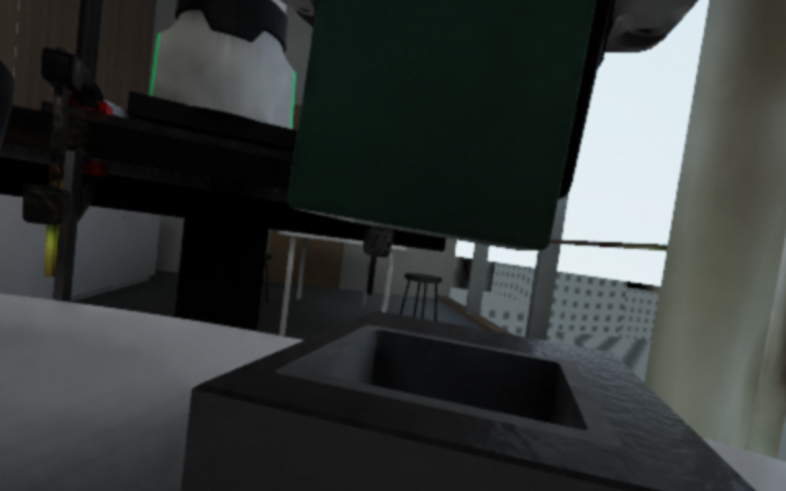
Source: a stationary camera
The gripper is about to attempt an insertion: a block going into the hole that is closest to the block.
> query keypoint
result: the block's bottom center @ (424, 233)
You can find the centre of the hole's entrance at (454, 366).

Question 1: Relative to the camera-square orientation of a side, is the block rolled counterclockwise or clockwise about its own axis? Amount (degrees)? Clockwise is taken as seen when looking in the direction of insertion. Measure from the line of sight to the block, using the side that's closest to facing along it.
clockwise, 6.6°

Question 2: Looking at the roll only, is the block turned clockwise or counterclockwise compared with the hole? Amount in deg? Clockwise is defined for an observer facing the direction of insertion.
counterclockwise, 5.4°

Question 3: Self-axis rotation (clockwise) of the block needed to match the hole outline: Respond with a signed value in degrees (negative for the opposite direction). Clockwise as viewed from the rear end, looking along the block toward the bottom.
5.4

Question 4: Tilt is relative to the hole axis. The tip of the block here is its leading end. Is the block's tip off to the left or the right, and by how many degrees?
The left, 1.9°

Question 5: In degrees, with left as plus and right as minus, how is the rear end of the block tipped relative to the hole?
-1.9°

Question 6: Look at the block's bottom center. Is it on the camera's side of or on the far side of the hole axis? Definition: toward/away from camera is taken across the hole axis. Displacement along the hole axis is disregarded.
camera's side

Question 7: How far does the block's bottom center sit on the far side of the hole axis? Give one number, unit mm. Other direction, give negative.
-5.9

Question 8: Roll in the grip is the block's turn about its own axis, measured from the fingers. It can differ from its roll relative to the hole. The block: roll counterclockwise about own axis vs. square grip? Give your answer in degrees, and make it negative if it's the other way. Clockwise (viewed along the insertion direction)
6.1

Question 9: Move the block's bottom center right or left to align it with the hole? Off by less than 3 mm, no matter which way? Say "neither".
right

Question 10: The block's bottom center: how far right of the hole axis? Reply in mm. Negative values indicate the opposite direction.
-8.6

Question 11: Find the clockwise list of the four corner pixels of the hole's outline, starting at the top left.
(304, 370), (378, 329), (558, 362), (589, 431)

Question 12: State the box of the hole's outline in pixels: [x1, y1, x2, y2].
[304, 329, 589, 431]

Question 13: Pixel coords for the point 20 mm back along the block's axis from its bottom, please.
(444, 117)

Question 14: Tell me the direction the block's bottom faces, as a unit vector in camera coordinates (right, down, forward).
[-0.17, 0.98, 0.06]

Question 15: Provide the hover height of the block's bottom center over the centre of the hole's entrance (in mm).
24.0 mm

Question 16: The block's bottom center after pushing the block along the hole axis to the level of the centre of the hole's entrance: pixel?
(406, 368)
